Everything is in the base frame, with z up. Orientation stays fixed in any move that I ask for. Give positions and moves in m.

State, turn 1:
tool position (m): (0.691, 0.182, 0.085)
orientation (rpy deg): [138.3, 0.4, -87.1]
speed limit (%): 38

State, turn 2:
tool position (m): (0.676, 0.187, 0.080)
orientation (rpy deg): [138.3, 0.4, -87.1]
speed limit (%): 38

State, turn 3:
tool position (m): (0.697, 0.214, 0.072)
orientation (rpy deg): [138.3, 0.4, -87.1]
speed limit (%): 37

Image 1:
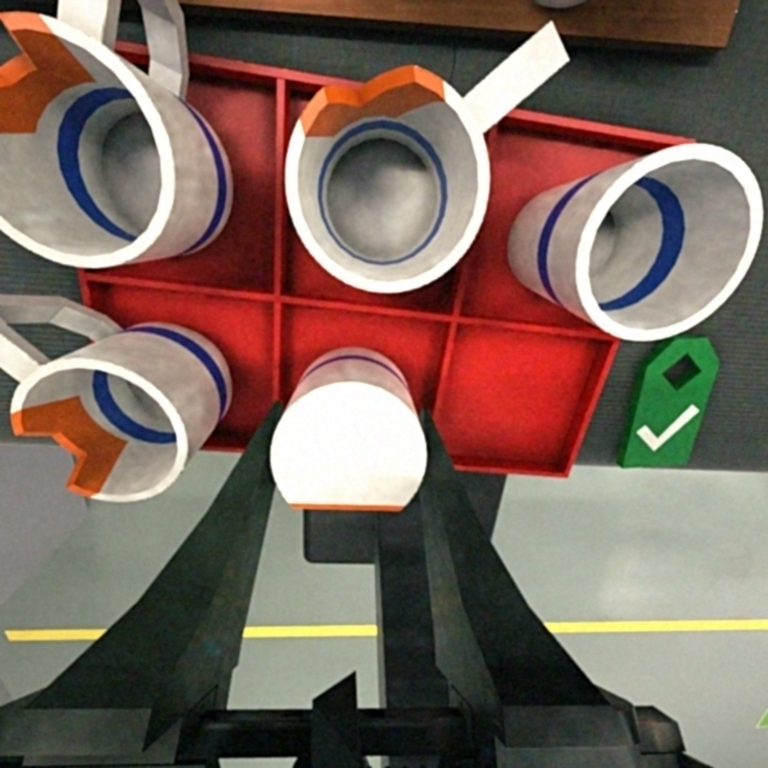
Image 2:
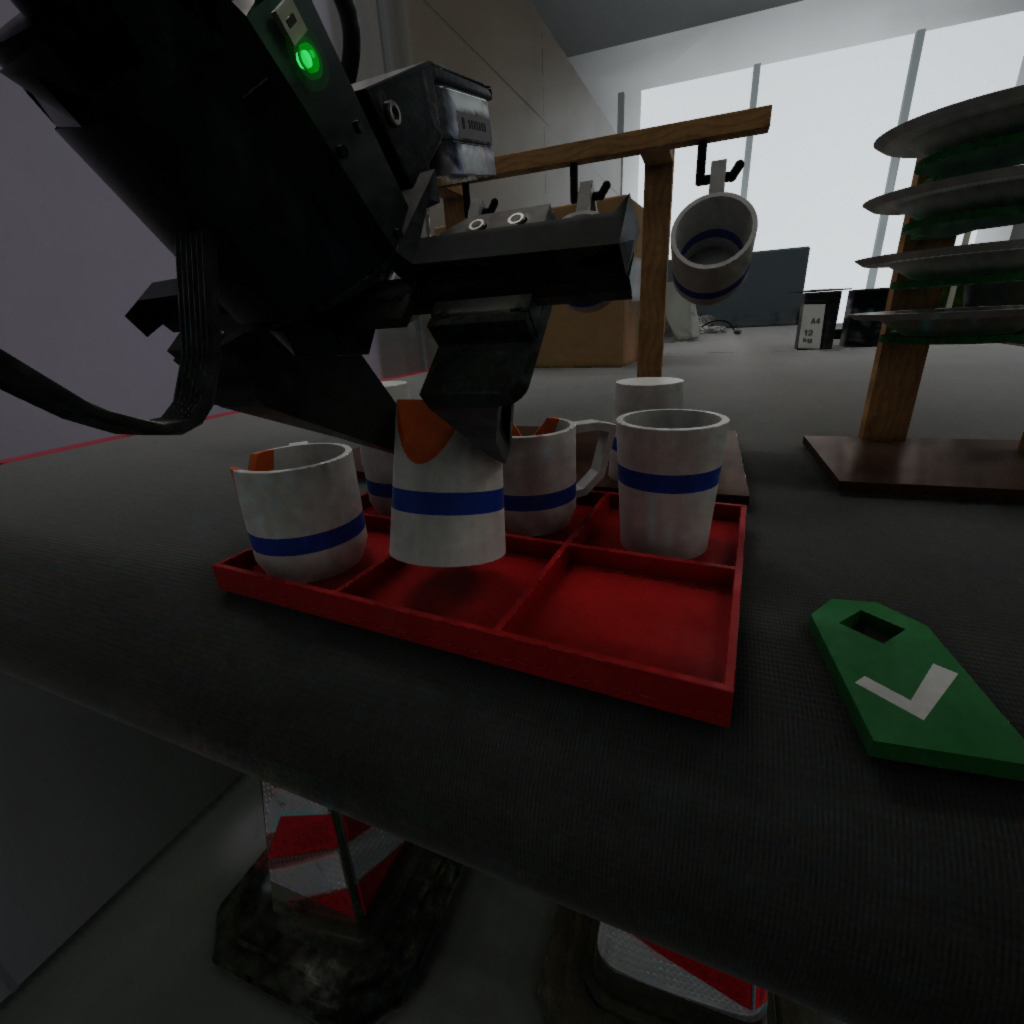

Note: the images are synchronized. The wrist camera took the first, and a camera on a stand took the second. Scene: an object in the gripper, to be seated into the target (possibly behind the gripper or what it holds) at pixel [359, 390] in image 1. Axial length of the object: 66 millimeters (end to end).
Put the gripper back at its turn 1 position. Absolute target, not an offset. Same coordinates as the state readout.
(0.691, 0.182, 0.085)

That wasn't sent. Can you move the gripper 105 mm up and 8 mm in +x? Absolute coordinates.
(0.705, 0.214, 0.177)
